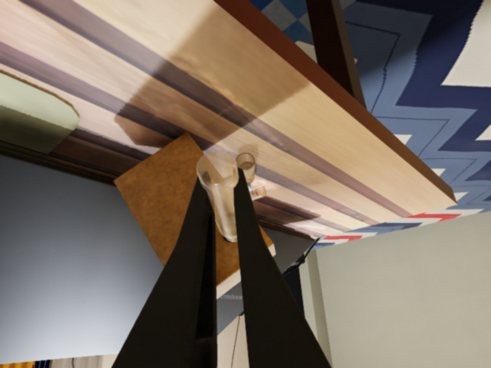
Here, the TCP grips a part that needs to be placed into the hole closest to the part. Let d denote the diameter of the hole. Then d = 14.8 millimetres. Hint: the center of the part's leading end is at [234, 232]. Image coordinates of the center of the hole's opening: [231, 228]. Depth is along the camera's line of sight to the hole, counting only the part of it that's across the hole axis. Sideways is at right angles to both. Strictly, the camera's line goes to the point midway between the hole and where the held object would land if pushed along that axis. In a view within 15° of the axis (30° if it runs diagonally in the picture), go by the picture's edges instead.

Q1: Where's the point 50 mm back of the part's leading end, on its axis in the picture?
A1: [223, 189]
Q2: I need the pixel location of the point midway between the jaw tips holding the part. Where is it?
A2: [222, 174]
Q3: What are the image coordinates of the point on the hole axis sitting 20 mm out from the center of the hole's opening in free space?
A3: [225, 217]
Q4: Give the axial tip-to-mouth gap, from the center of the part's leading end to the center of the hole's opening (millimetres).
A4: 2 mm
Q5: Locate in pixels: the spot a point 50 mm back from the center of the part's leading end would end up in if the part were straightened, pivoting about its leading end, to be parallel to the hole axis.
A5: [214, 200]
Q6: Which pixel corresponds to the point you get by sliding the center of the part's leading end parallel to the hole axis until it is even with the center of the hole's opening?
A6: [234, 233]
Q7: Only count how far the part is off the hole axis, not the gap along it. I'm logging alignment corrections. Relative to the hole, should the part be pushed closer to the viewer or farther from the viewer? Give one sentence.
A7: It should be pushed farther from the viewer.
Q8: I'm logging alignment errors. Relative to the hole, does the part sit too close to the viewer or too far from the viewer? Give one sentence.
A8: It sits too close to the viewer.
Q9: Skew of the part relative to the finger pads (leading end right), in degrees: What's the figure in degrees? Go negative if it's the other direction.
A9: 0
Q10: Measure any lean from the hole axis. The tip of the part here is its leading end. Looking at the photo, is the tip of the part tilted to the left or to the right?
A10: To the left.
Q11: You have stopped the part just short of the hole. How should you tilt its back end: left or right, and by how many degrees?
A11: Left, 6°
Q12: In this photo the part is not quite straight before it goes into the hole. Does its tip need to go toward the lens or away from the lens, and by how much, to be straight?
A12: Away from the lens, 2°
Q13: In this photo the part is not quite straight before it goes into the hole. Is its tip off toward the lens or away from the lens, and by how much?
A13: Toward the lens, 2°
